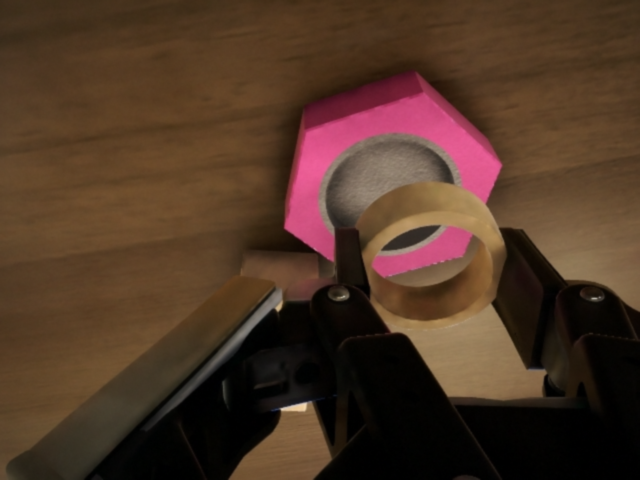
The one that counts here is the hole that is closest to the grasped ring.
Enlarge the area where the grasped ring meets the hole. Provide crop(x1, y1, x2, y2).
crop(240, 20, 560, 340)
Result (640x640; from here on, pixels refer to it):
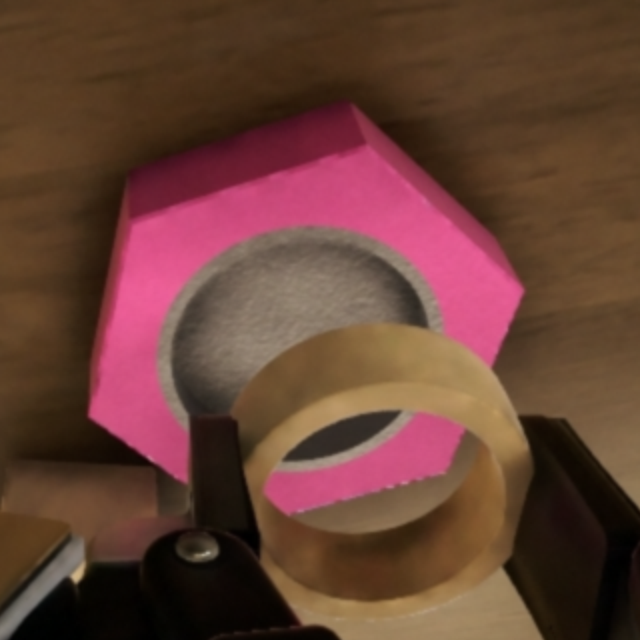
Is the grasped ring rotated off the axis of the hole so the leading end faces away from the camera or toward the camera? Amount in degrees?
toward, 0.4 deg
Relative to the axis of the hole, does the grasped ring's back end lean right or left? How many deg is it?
left, 0.8 deg
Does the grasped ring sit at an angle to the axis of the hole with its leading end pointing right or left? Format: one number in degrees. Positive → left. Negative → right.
-0.8
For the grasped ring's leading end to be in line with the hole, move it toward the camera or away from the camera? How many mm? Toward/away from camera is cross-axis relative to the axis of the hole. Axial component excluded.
away, 3.8 mm
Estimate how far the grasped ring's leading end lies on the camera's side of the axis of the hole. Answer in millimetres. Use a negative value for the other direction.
3.8
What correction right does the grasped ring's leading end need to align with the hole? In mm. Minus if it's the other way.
-6.3
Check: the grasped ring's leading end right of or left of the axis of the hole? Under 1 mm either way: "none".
right
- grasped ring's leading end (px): [364, 445]
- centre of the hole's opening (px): [300, 357]
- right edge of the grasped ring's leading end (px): [509, 411]
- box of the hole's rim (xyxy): [170, 239, 429, 461]
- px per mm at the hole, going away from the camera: 5.1
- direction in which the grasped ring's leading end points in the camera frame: [-0.01, -0.59, 0.81]
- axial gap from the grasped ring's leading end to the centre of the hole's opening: 32.5 mm
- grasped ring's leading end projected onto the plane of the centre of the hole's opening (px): [332, 329]
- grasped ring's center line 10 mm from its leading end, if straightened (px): [377, 488]
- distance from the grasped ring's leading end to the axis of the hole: 7.3 mm
